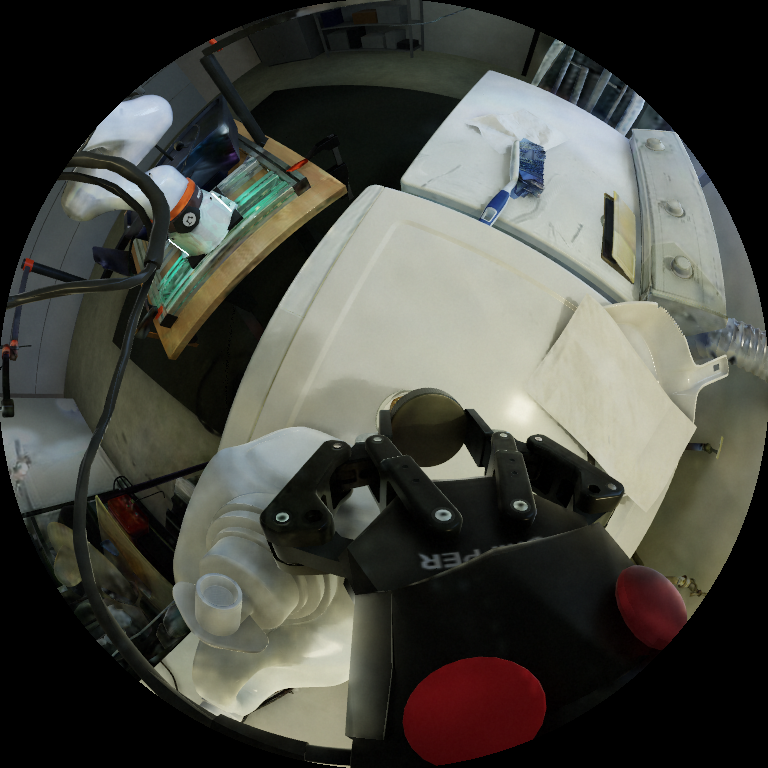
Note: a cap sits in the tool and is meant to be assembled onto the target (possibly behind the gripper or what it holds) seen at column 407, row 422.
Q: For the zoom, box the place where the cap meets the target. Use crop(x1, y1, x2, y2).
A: crop(350, 350, 500, 500)
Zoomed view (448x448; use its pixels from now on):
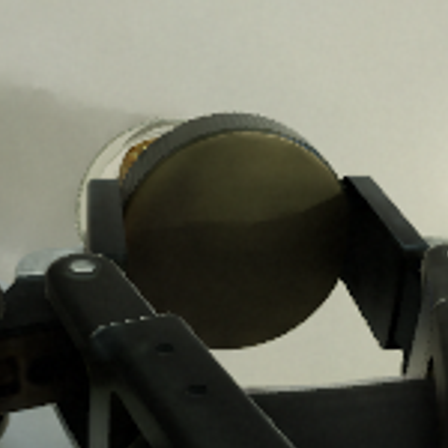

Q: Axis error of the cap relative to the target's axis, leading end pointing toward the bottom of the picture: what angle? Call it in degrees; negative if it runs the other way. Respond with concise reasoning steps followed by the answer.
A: Leading end at [226, 223]
10 mm back along its center line: [235, 241]
If it were straight, that would be at [228, 229]
The difference has a component of 11.6 px toward the bottom of the picture
At about 4.71 px/mm, that's 11.6 / 4.71 = 2.5 mm
Its tail end leans asin(2.5 / 10) = 14° that way, so its leading end points toward the top of the picture
=> -14
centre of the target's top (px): [170, 215]
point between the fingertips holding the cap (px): [229, 214]
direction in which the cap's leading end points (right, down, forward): [-0.04, -0.22, 0.97]

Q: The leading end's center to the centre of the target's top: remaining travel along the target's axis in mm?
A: Unclear when looking along the axis: roughly 0 to 15 mm. A side view would help.
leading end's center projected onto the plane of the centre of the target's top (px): [223, 216]
